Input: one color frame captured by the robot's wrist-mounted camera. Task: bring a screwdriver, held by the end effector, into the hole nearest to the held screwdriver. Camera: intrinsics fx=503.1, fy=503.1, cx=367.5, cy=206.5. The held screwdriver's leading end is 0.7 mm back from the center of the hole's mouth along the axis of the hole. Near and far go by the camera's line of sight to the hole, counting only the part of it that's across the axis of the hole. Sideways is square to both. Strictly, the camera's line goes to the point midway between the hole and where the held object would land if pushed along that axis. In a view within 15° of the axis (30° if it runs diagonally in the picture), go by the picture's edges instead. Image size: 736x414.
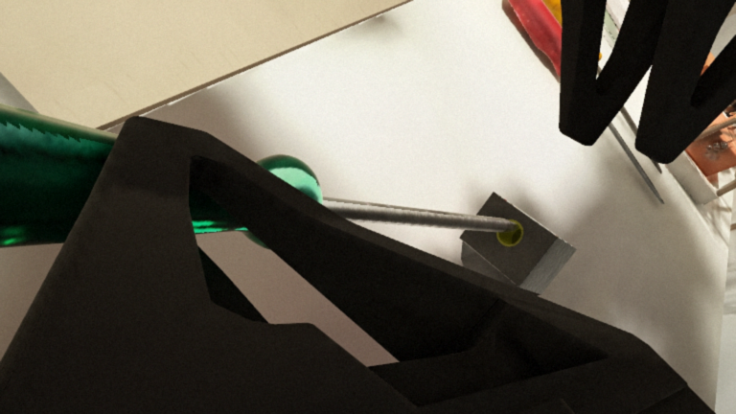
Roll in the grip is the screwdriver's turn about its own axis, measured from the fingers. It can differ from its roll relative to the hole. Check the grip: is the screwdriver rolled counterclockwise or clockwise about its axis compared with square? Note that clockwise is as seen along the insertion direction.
Counterclockwise
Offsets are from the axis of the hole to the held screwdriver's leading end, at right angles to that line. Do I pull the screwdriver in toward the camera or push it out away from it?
Push it out away from the camera, 2 mm.
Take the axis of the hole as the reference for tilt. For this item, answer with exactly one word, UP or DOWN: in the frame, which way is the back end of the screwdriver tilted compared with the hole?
DOWN
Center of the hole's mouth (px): [509, 233]
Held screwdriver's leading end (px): [517, 226]
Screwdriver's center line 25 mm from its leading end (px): [490, 224]
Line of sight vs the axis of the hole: 24°
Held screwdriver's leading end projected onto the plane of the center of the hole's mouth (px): [518, 227]
